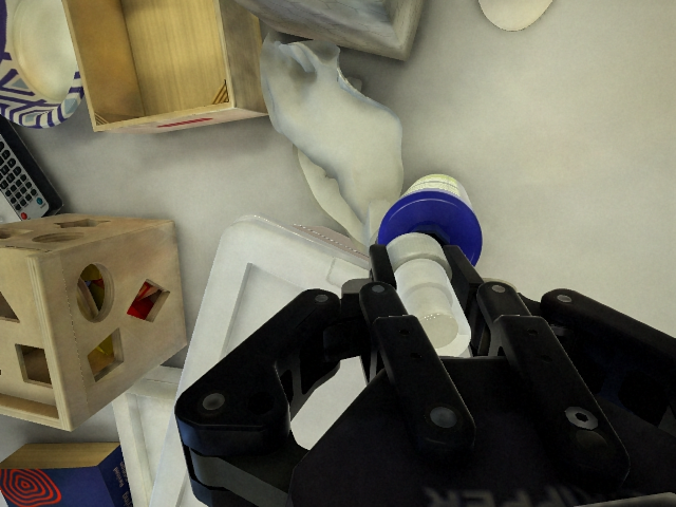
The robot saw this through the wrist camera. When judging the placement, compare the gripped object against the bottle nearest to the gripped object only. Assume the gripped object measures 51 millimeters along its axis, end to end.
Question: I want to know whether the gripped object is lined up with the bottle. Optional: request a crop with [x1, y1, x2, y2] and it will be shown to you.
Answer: [340, 200, 510, 370]
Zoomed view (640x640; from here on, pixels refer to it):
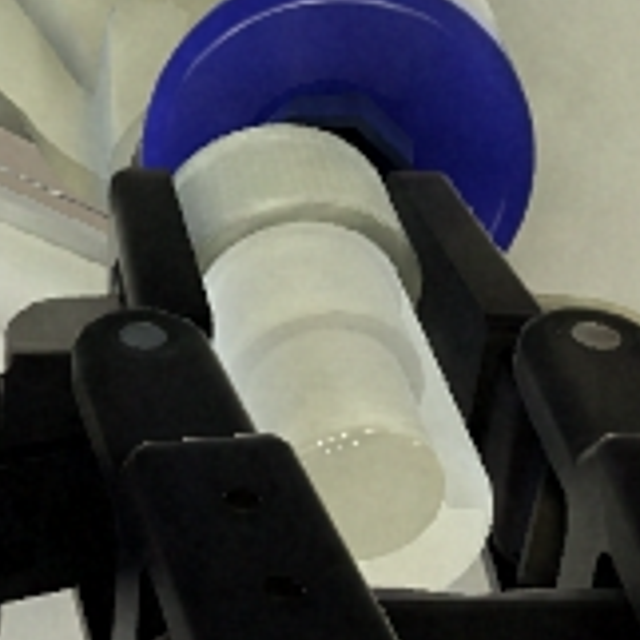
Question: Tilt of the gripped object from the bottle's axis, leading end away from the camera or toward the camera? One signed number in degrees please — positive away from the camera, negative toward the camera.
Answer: -12
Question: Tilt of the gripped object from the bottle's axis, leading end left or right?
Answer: Left
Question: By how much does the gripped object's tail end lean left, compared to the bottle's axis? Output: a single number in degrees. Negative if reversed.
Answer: -17
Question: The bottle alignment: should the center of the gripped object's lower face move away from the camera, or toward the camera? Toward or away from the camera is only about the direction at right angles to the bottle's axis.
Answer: Toward
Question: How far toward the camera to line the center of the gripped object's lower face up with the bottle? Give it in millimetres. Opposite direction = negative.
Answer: 3.5
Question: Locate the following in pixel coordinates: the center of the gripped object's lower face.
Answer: (269, 230)
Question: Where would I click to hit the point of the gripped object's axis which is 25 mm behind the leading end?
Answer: (310, 354)
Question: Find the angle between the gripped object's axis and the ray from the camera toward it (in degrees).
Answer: 32
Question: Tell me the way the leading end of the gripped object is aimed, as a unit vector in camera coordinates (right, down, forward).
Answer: [0.00, -0.49, 0.87]
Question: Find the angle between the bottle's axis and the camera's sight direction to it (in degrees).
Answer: 15
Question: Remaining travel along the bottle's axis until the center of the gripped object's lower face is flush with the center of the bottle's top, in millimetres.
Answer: Unclear from nearly end-on: roughly 0 to 13 mm. A side view would settle it.
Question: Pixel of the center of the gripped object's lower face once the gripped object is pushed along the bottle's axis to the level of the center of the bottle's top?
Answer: (273, 218)
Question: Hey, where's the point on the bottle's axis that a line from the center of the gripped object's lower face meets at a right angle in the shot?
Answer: (321, 213)
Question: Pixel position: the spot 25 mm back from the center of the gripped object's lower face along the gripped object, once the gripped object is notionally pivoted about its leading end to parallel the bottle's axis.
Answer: (248, 297)
